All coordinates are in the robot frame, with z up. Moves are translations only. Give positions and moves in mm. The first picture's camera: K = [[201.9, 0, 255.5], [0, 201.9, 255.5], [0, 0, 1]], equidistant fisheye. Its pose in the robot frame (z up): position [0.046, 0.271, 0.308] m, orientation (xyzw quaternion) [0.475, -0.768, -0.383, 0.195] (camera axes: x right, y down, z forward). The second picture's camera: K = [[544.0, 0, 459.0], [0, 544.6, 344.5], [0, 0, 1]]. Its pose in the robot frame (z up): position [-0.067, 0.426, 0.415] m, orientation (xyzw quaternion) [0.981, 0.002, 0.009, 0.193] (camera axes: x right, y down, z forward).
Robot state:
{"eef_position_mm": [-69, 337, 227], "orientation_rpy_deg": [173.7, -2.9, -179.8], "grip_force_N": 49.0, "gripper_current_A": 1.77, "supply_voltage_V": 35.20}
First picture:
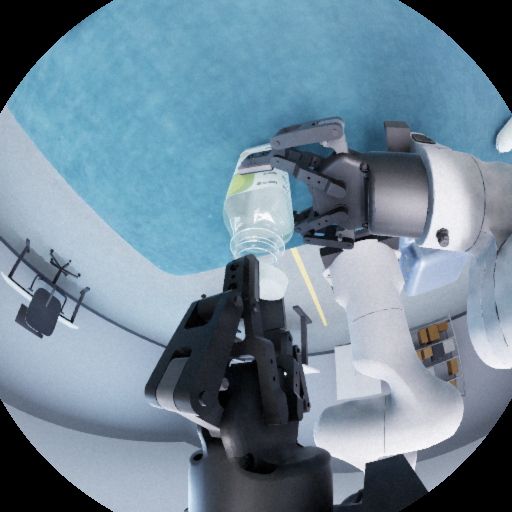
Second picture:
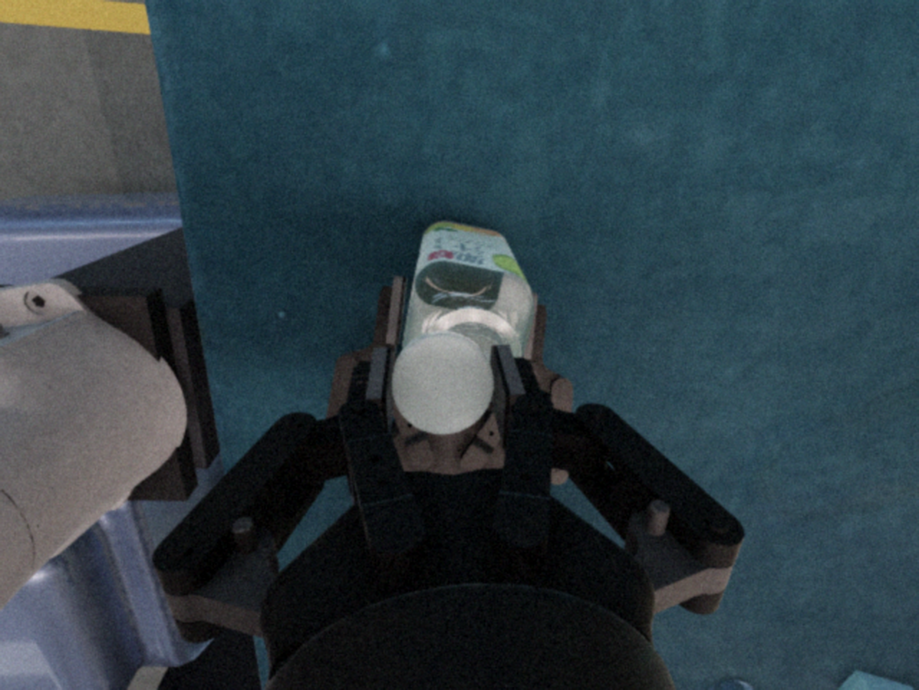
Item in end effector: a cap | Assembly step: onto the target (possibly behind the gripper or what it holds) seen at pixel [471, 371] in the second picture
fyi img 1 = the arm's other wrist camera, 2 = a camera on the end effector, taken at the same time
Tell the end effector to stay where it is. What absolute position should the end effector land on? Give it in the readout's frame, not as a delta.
[-69, 337, 227]
